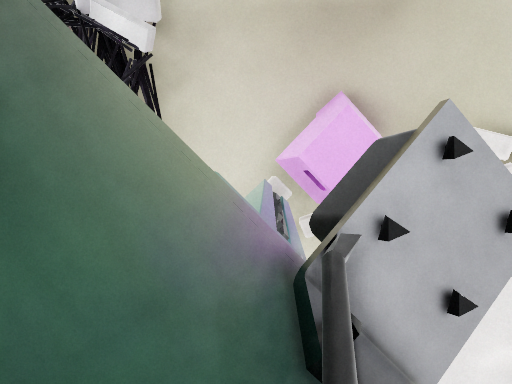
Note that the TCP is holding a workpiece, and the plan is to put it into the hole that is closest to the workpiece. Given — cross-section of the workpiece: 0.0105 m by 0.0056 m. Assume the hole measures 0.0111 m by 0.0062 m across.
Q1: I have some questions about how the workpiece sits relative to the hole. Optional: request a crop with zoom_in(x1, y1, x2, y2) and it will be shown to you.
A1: zoom_in(240, 120, 340, 220)
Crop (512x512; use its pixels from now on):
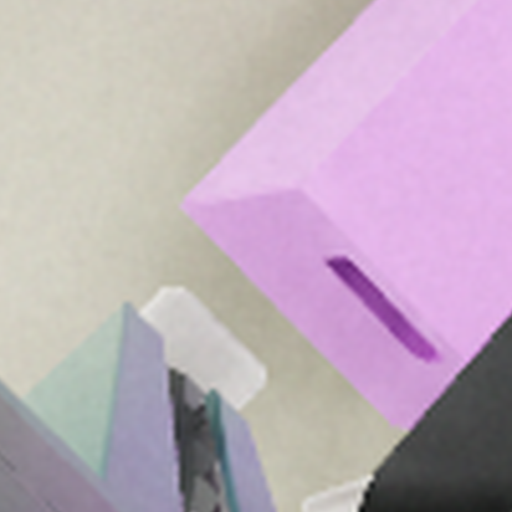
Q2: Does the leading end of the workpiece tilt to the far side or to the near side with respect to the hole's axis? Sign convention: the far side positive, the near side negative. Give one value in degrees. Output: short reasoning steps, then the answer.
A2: If it were straight, the workpiece would be seen about 79° from end-on
It's seen about 84° from end-on
Its back end leans 84 - 79 = 5° to the far side, so its leading end points to the near side
=> -5
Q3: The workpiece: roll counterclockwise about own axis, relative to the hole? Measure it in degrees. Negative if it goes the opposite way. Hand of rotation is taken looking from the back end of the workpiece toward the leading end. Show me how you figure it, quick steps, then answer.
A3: Across its leading end, its midline runs from (174, 282) to (266, 374)
Matched to the hole, that would run from (175, 282) to (266, 374)
So it's rolled about 2° counterclockwise
=> 2
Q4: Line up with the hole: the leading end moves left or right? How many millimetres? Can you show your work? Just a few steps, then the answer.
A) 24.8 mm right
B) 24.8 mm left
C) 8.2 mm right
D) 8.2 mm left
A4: Leading end at (220, 328), hole at (384, 310)
Gap along the axis ≈ 7.7 mm
Pushed straight in, it lands at (286, 259)
Its miss has a component of 105.7 px left
Scale that way ≈ 12.95 px/mm
Offset = 105.7 / 12.95 = 8.2 mm
=> C
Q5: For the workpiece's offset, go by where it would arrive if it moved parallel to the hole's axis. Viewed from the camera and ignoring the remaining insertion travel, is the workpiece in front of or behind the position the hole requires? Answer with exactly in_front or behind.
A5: behind
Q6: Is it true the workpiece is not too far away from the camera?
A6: No
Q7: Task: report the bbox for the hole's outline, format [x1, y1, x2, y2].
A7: [320, 256, 449, 363]
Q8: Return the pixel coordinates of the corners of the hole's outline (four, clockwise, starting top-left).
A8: (320, 258), (348, 256), (449, 363), (418, 360)
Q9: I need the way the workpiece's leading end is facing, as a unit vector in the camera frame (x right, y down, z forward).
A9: [0.69, -0.72, 0.05]
